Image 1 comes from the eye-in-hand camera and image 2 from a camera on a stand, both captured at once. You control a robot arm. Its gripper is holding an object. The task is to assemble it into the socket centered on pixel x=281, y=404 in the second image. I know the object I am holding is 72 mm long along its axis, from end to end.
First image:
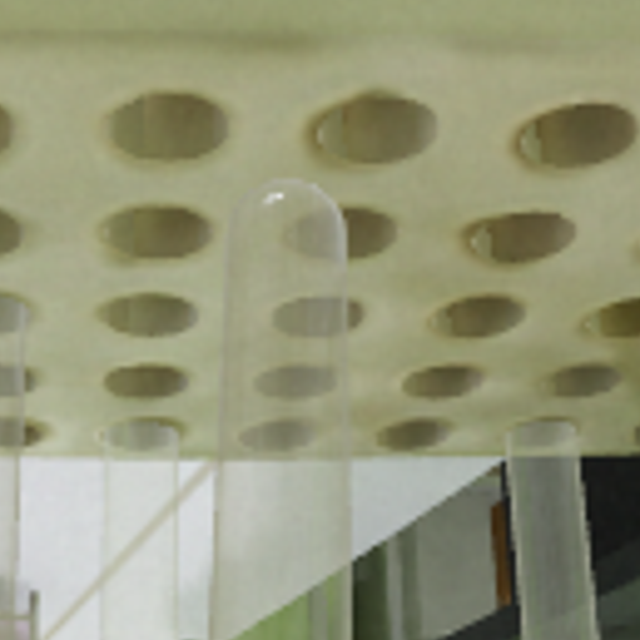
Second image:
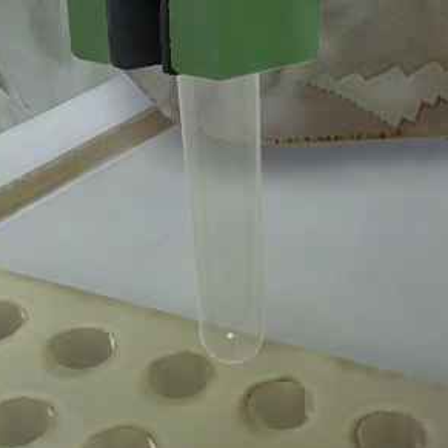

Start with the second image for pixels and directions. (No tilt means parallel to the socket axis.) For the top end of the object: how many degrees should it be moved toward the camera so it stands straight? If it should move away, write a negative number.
+8.0°
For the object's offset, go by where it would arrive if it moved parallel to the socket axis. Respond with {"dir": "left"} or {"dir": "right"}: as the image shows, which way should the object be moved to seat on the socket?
{"dir": "right"}
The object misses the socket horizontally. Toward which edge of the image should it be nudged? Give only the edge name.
right
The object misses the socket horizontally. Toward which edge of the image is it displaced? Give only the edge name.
left
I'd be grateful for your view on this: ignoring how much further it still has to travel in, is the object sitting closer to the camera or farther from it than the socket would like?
farther
